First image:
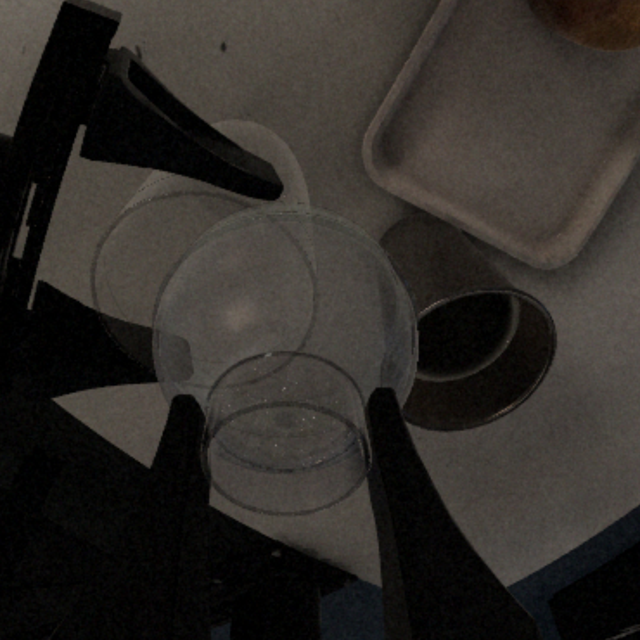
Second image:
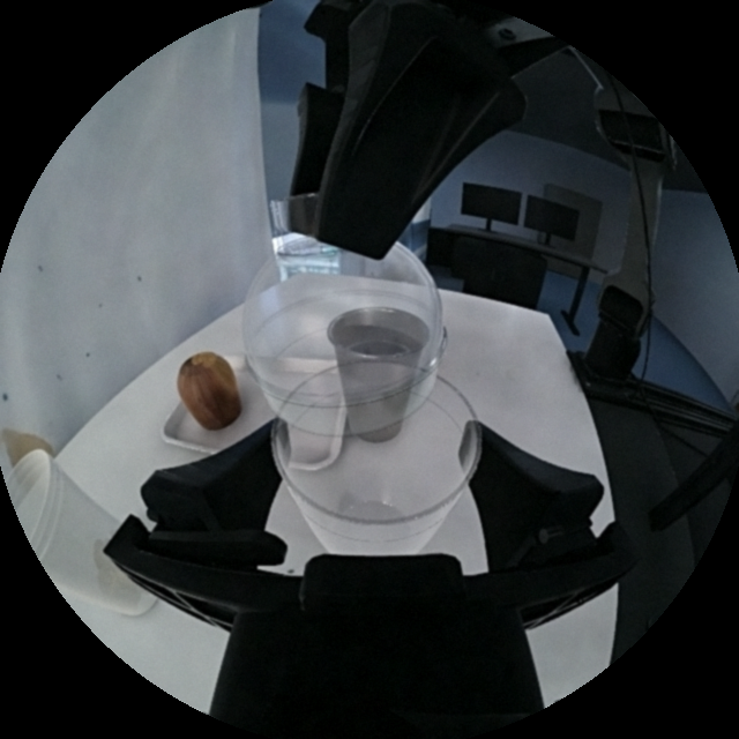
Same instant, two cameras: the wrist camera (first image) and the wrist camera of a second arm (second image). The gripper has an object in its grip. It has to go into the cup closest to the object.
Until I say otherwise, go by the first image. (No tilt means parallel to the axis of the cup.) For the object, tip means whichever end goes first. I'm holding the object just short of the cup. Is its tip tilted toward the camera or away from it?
Away from the camera.
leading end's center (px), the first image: [285, 311]
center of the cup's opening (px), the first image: [201, 300]
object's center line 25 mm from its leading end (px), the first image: [285, 349]
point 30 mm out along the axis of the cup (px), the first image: [187, 349]
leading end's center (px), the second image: [348, 366]
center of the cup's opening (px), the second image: [377, 422]
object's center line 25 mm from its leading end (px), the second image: [342, 319]
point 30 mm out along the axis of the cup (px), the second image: [379, 361]
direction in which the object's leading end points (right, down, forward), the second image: [0.06, 0.78, 0.62]
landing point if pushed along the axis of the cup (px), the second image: [349, 377]
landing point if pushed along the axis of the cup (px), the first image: [286, 301]
